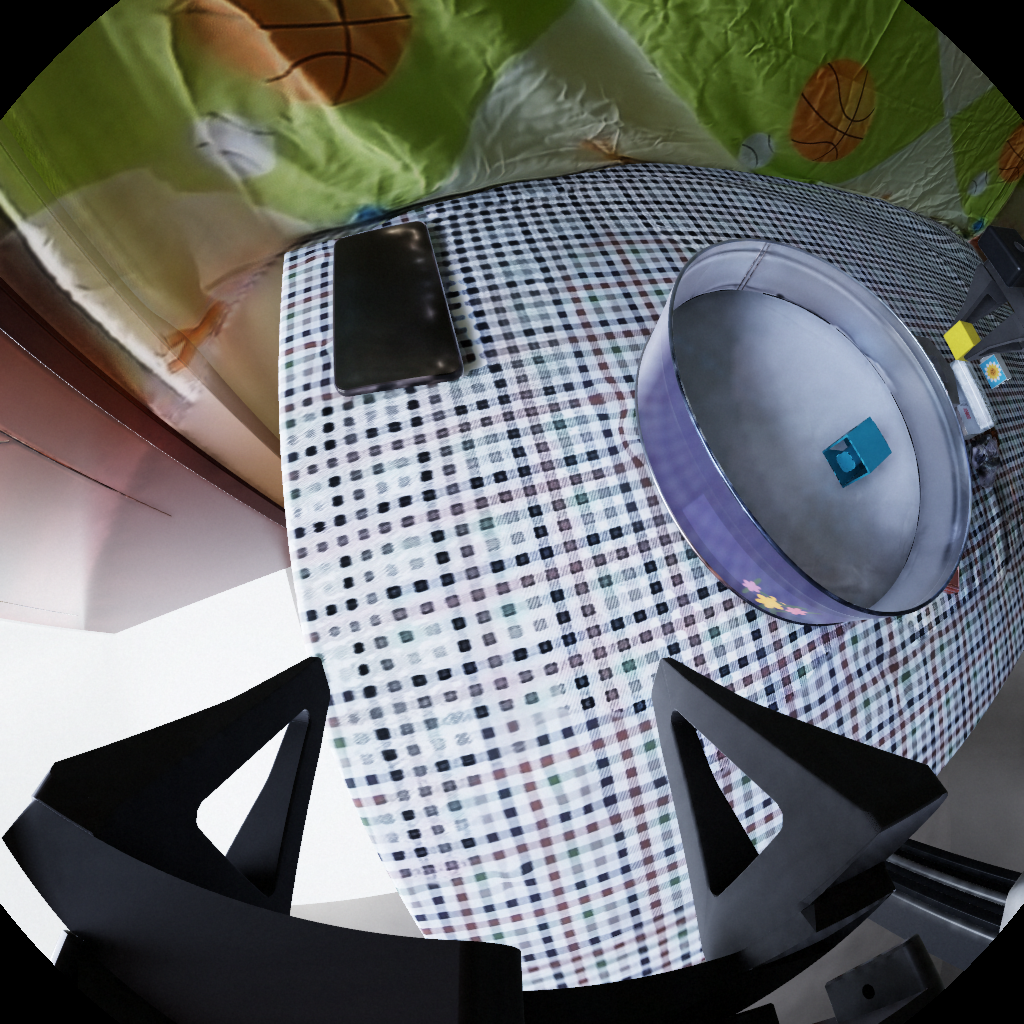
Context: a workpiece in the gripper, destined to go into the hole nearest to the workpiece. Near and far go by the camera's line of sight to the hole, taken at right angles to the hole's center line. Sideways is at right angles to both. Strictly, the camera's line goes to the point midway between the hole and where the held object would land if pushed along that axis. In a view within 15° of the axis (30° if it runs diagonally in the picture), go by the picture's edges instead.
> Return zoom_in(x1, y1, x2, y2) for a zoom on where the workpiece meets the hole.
zoom_in(890, 330, 990, 430)
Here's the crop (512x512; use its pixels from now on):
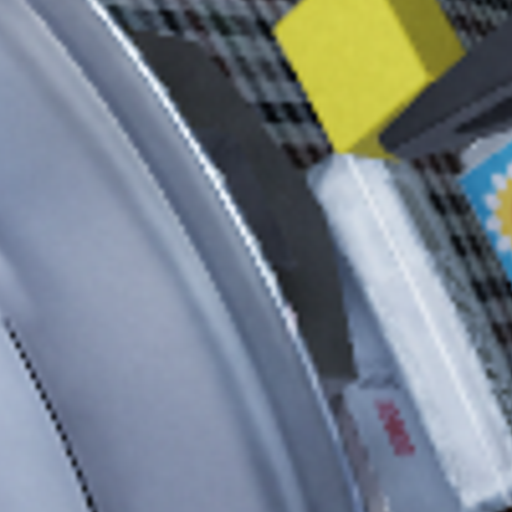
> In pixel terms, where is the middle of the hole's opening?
(233, 196)
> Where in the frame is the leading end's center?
(335, 96)
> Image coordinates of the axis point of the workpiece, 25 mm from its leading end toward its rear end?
(417, 26)
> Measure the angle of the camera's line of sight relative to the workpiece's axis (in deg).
66 degrees
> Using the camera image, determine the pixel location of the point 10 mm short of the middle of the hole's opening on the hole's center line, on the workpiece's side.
(266, 171)
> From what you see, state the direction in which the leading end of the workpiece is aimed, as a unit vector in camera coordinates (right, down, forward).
[0.02, 0.27, 0.96]
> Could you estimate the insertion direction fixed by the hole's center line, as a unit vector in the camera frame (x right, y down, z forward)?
[-0.04, 0.28, 0.96]
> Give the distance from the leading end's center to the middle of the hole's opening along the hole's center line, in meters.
0.0327 m
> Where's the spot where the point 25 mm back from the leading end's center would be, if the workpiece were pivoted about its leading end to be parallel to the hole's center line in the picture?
(420, 27)
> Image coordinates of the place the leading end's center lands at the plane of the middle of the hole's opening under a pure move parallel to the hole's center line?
(227, 182)
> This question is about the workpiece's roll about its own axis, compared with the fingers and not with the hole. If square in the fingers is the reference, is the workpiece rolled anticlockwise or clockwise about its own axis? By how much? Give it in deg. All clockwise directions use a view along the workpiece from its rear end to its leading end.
clockwise, 1 degree
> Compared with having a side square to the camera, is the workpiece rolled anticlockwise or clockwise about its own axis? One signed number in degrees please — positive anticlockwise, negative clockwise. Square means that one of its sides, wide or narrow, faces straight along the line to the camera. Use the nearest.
-20
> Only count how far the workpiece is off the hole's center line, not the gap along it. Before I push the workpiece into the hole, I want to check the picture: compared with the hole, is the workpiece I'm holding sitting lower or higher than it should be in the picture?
higher
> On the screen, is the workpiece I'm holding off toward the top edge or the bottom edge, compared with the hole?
top
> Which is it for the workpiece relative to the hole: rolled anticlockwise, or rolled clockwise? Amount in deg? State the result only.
0 degrees
